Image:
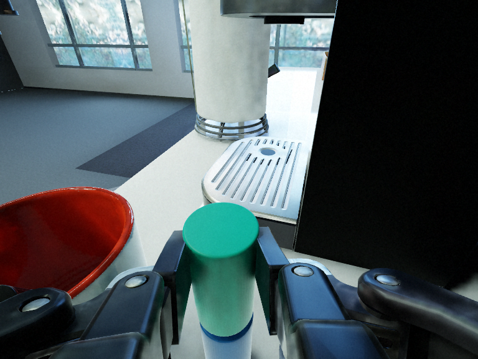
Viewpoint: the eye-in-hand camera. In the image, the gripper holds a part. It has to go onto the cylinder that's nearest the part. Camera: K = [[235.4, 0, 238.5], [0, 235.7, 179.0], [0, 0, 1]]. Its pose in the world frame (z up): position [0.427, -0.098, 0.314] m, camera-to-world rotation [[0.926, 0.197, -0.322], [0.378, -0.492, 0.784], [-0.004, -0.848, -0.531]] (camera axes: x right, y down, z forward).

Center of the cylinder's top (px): (226, 311)
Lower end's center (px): (225, 306)
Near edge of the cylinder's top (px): (228, 342)
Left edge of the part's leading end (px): (196, 309)
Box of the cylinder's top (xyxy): [198, 287, 253, 342]
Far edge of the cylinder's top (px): (224, 286)
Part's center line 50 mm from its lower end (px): (221, 241)
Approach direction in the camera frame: [0.00, 0.85, 0.53]
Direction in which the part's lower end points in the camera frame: [-0.01, 0.82, 0.57]
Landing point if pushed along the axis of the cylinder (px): (225, 313)
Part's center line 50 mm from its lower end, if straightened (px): (221, 237)
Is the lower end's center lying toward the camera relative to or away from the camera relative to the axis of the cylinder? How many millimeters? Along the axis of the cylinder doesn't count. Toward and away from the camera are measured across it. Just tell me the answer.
Toward, 0.8 mm
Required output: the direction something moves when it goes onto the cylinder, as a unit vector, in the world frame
[0.00, 0.00, -1.00]
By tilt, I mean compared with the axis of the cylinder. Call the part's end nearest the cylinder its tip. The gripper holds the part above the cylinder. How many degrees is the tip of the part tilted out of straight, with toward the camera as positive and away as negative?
-2°
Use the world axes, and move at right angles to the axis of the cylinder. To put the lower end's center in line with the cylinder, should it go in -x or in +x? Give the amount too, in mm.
-x, 0.1 mm
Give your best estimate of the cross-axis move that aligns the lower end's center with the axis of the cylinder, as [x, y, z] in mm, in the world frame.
[-0.1, 0.8, 0.0]
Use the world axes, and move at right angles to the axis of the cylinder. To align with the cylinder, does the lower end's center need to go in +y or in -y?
+y
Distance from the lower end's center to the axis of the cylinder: 0.8 mm
